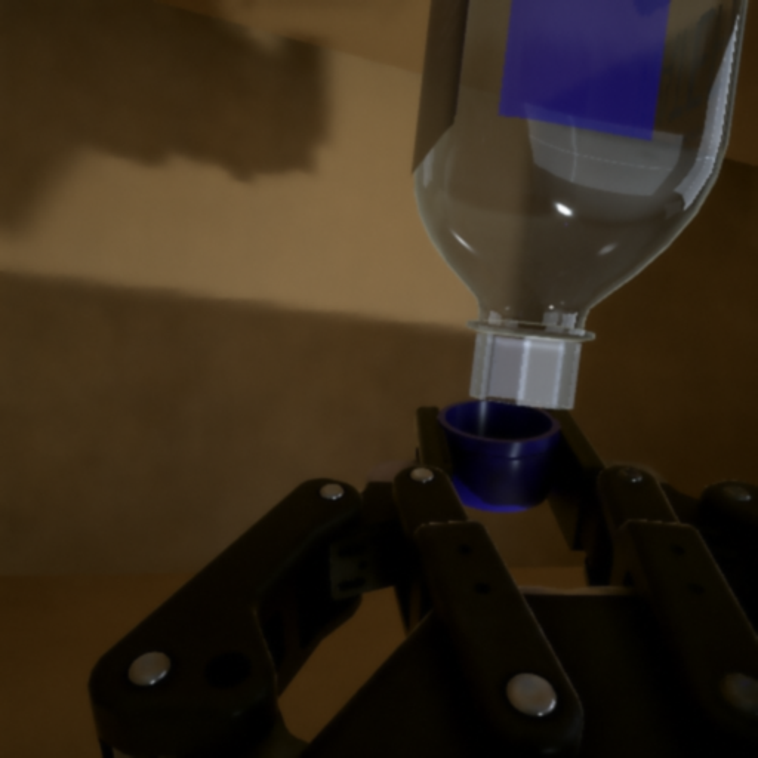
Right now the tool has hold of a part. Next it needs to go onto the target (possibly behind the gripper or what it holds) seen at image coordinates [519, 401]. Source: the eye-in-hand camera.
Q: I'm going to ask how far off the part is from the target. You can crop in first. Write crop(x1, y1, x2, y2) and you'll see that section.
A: crop(380, 320, 610, 550)
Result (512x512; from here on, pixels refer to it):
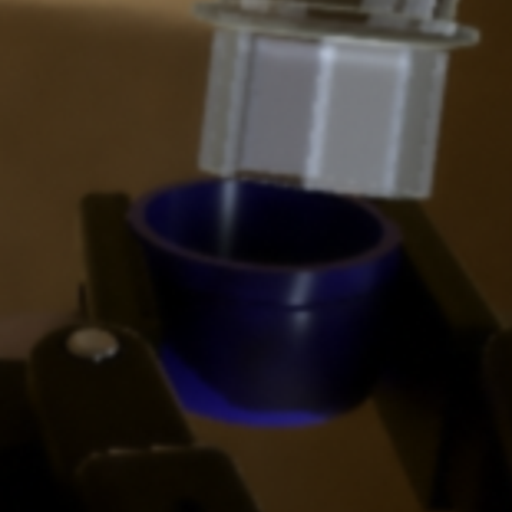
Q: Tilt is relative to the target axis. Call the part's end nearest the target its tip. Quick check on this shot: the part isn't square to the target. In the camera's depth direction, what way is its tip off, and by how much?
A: Toward the camera, 15°
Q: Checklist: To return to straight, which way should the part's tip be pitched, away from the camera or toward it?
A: The tip should be pitched 15° away from the camera.
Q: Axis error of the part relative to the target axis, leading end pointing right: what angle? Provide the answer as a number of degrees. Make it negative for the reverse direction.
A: -2
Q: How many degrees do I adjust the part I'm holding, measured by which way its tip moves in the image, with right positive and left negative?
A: 2°
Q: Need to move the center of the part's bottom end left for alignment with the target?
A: no
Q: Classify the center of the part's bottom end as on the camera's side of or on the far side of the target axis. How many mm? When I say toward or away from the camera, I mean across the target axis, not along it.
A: Can't tell exactly from this view: somewhere between 8.0 mm to the camera's side and 17.0 mm to the far side. A closer look or another angle would help.
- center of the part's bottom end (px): (262, 219)
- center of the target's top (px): (310, 182)
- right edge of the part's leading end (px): (401, 232)
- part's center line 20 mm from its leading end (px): (250, 375)
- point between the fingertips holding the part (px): (237, 259)
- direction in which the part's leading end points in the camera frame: [0.01, -0.95, -0.30]
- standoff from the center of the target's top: 5.0 mm
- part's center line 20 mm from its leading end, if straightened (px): (241, 389)
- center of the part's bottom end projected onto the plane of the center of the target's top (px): (267, 176)
